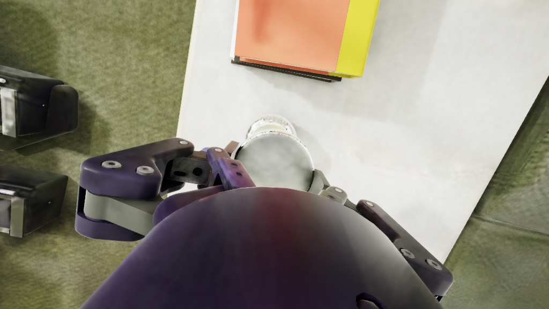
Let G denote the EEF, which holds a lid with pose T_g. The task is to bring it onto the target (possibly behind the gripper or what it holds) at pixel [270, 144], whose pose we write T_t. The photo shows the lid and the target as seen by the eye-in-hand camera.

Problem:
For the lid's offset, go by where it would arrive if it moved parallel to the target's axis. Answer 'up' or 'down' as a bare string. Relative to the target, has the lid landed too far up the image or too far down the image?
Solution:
up
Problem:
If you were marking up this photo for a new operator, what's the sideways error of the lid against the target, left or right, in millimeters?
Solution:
Right, 4 mm
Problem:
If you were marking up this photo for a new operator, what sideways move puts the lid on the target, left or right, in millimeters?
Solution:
Left, 4 mm
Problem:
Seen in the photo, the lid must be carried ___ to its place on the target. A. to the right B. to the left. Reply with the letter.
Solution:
B
